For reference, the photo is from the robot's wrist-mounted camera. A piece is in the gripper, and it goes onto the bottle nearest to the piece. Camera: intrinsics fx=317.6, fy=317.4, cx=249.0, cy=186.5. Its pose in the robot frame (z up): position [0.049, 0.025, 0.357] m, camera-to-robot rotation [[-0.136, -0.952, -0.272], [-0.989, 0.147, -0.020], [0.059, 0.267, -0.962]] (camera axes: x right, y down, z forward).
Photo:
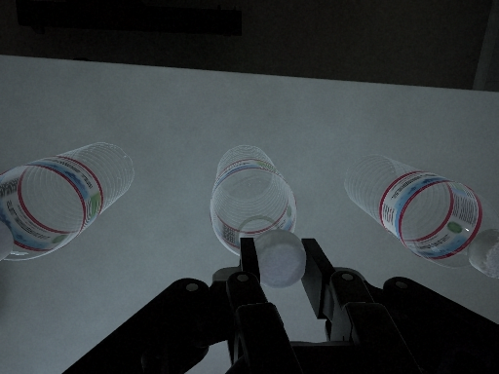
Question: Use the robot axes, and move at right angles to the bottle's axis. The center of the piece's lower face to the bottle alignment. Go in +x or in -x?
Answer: -x
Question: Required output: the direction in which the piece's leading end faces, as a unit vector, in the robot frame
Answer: [0.04, -0.01, -1.00]
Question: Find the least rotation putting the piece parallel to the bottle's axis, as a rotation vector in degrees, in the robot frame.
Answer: [1, 2, 0]
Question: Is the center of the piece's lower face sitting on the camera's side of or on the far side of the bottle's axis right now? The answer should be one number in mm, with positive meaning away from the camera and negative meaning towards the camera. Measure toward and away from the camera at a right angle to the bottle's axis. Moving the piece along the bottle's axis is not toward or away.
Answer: -0.6
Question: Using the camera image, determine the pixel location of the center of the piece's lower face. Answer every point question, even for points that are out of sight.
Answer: (276, 253)
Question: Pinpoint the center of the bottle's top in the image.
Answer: (260, 245)
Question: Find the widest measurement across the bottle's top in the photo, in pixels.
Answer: 40
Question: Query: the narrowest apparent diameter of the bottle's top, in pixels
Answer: 36
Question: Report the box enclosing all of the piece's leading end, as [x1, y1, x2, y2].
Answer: [249, 228, 303, 277]
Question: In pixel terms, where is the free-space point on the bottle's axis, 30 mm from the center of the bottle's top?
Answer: (266, 273)
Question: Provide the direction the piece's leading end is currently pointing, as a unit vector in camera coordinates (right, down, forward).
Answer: [-0.05, -0.30, 0.95]
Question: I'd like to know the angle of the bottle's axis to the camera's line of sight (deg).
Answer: 26
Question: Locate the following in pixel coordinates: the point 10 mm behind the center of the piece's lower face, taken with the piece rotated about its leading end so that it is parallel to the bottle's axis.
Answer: (279, 263)
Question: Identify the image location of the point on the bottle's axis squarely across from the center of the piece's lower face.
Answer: (263, 258)
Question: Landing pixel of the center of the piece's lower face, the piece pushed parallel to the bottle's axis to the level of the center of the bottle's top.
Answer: (273, 241)
